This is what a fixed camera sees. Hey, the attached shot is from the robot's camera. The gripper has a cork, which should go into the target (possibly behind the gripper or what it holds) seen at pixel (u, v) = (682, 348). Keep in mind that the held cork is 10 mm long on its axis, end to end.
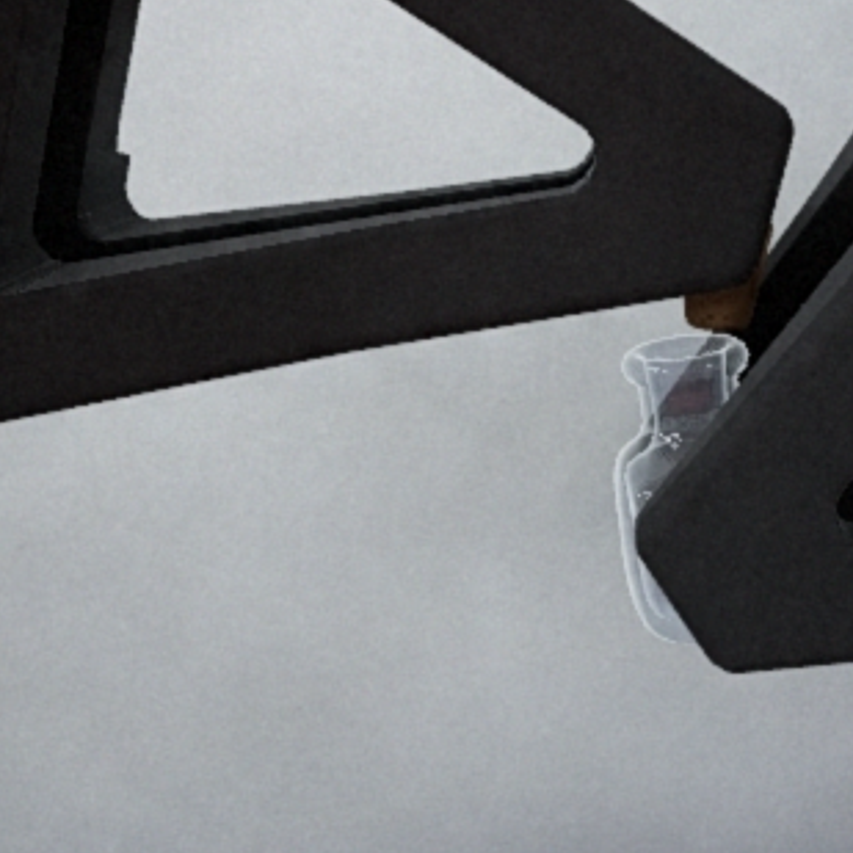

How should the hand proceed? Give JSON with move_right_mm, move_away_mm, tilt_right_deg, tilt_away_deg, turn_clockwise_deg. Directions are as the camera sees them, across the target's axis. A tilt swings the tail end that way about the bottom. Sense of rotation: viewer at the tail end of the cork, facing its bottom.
{"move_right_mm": -3.0, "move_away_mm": -0.7, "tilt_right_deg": -9, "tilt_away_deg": -11, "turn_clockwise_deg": 0}
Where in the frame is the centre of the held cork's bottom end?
[717, 330]
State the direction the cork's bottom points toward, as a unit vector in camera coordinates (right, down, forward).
[-0.05, 1.00, 0.03]
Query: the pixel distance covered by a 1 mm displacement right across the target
12.1
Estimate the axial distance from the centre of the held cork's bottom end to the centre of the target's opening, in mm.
1.1
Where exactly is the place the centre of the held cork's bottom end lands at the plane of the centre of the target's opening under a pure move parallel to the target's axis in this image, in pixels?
[718, 343]
